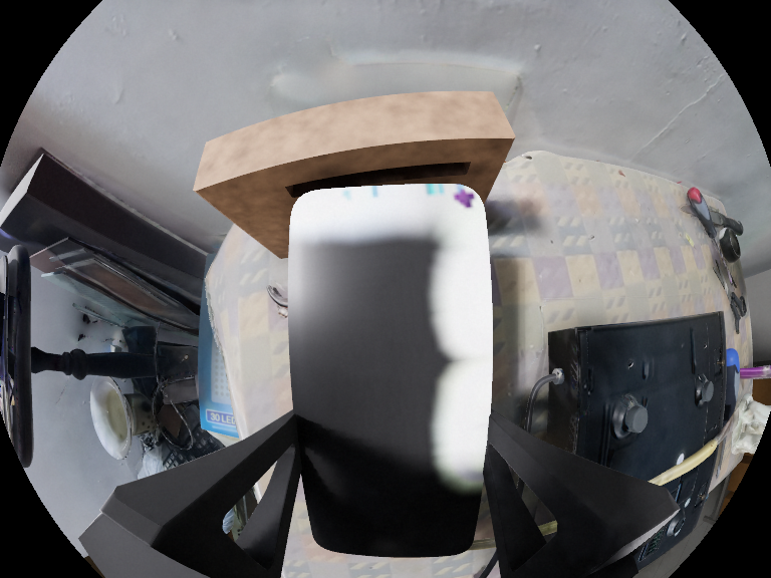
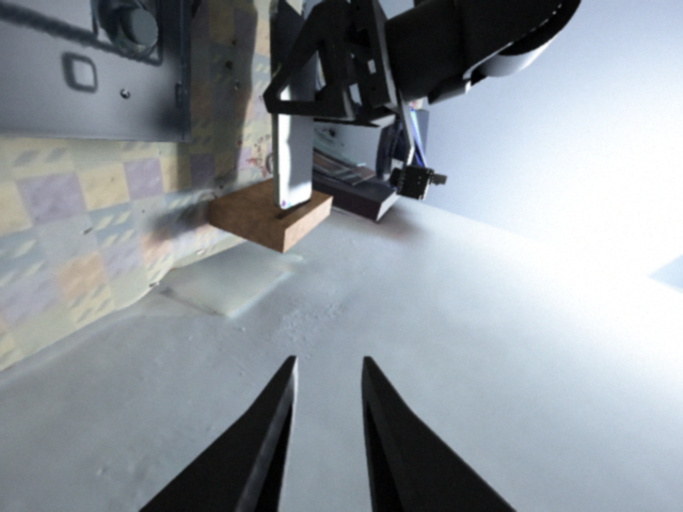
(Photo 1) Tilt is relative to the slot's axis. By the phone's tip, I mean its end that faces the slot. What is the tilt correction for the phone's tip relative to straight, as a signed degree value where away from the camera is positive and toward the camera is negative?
+9°
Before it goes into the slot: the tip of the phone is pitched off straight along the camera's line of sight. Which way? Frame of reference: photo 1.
Toward the lens
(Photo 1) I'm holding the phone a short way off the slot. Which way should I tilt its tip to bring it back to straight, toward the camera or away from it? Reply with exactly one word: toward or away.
away
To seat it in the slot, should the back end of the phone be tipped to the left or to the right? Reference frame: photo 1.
right
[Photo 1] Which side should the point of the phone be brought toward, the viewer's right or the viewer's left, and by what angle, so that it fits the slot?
The viewer's left, 5°
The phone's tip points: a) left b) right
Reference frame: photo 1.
b
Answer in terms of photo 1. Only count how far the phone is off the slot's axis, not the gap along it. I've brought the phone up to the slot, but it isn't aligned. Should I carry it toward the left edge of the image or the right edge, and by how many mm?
The left edge, 3 mm
